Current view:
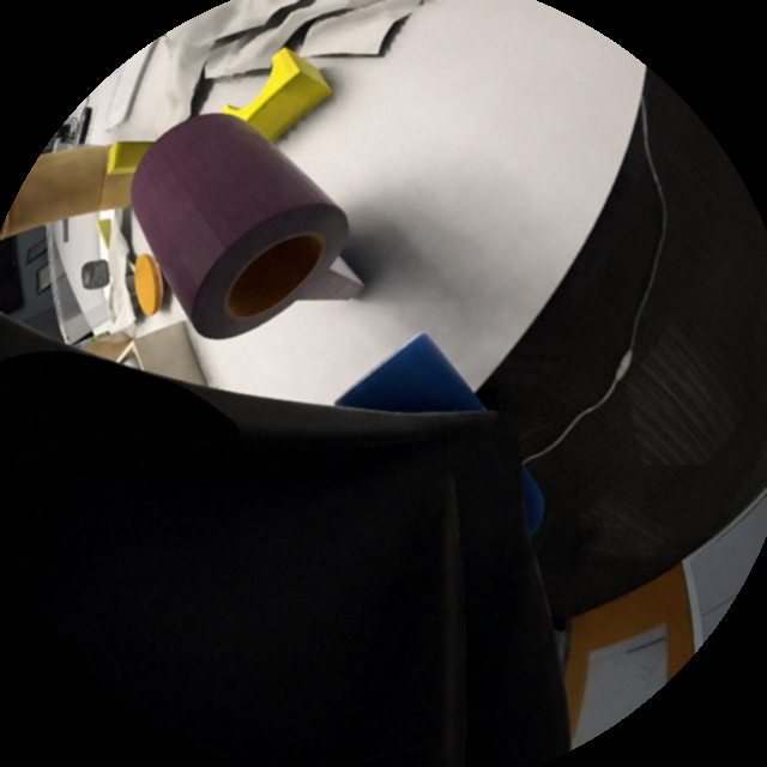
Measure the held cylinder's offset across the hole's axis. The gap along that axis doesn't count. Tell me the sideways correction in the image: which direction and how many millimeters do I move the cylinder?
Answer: Left, 6 mm
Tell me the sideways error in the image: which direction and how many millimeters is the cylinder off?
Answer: Right, 6 mm
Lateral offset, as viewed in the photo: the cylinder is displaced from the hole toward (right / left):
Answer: Right
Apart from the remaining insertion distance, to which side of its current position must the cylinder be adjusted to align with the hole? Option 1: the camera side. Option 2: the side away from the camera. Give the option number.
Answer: 2
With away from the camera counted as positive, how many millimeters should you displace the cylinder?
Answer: 2 mm
